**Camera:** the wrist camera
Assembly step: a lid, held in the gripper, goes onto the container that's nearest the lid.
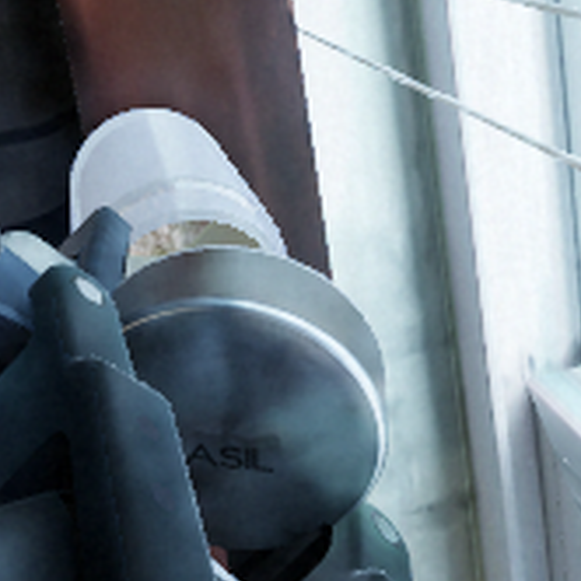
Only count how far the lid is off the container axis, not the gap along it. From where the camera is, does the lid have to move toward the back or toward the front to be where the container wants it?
back

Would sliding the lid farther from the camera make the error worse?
No

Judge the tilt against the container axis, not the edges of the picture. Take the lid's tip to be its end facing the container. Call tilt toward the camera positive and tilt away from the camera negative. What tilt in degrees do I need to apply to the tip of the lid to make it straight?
-8°

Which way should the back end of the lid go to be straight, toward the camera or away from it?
Toward the camera, by 8°.

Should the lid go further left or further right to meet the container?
left

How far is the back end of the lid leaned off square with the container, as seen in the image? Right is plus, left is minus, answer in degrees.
-19°
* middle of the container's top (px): (192, 309)
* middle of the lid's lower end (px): (234, 370)
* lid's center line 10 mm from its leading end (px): (226, 417)
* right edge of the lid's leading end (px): (381, 348)
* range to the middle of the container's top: 17.3 cm
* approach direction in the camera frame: [-0.14, -0.19, 0.97]
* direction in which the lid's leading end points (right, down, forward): [0.14, -0.41, 0.90]
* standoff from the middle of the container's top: 32 mm
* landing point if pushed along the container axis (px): (202, 287)
